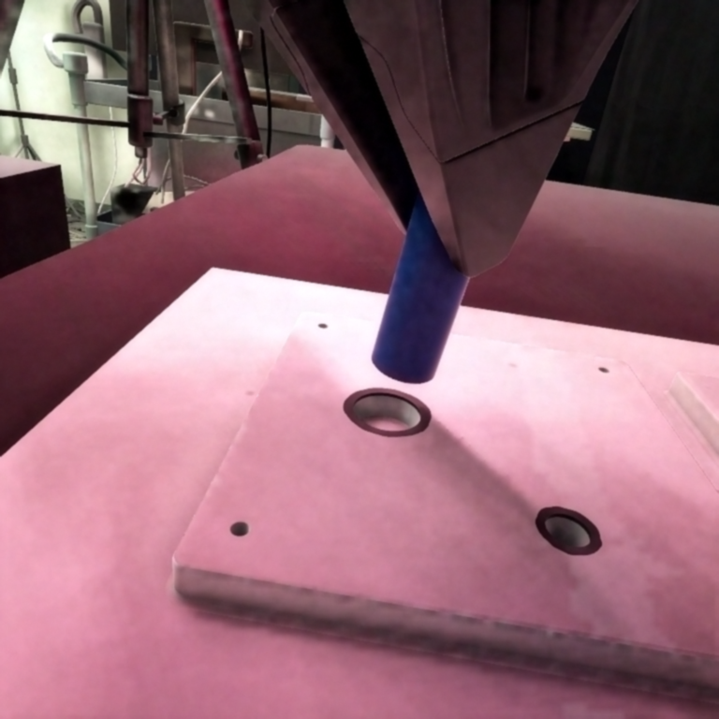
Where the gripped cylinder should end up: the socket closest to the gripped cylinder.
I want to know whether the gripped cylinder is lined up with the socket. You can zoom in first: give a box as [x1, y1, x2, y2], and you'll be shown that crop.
[280, 210, 550, 480]
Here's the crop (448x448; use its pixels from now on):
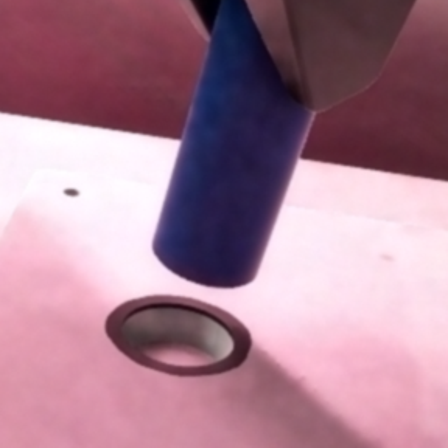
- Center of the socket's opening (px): (178, 333)
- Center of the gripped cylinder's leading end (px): (204, 259)
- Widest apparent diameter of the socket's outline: 114 px
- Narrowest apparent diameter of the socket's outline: 60 px
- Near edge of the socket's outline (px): (172, 364)
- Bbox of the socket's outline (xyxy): [121, 303, 234, 366]
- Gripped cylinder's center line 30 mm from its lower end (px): (266, 67)
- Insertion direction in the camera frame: [-0.12, 0.88, 0.46]
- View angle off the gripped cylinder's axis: 61 deg
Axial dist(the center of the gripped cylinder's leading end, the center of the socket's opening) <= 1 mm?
No
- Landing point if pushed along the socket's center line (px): (191, 328)
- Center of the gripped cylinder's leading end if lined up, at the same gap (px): (190, 263)
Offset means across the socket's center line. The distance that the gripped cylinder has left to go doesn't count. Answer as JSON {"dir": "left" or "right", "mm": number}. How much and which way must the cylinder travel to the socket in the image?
{"dir": "left", "mm": 1.8}
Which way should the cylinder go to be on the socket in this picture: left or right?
left
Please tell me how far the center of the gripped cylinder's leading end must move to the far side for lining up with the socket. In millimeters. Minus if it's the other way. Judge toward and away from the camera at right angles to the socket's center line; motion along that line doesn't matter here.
-2.0
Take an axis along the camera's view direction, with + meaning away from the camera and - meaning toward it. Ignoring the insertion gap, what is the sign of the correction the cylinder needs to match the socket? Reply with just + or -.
-
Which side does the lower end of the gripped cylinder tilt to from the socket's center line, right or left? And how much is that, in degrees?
Left, 7 deg
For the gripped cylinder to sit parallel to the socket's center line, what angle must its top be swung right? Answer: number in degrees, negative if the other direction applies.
-7
